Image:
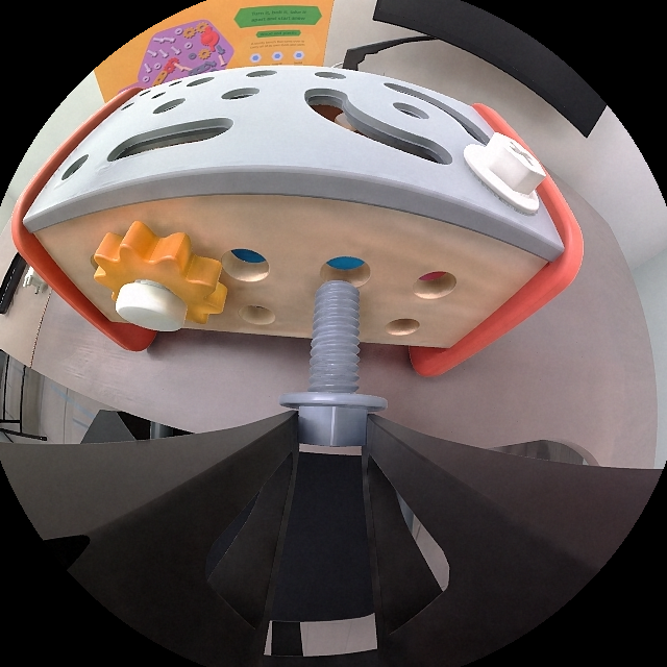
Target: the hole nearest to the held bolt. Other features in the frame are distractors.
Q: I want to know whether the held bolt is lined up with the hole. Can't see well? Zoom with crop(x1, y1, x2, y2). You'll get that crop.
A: crop(230, 210, 490, 470)
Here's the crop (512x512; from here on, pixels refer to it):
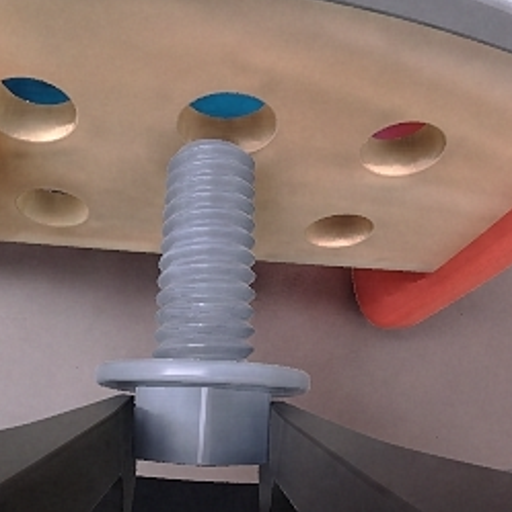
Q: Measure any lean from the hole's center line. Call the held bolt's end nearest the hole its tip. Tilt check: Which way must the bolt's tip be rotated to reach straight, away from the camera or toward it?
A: The tip must be rotated 5° away from the camera.
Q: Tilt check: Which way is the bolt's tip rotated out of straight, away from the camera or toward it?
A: The tip is rotated 5° toward the camera.
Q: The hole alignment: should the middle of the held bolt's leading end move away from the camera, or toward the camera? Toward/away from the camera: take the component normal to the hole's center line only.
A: toward
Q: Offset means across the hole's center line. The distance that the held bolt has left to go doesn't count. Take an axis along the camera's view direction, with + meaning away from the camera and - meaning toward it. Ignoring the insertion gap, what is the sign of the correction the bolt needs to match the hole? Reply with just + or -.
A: -
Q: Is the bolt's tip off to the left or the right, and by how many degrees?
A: The right, 2°
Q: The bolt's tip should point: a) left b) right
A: a
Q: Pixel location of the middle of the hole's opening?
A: (227, 126)
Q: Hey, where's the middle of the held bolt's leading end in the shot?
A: (214, 157)
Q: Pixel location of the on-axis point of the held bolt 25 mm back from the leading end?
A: (208, 290)
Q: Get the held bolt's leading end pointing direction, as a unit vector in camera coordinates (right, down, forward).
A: [0.04, -0.93, 0.37]
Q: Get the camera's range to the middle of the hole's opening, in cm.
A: 8.5 cm
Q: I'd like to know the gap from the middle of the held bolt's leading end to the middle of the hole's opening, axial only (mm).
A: 2.5
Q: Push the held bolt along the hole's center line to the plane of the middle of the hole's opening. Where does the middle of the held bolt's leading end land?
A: (214, 147)
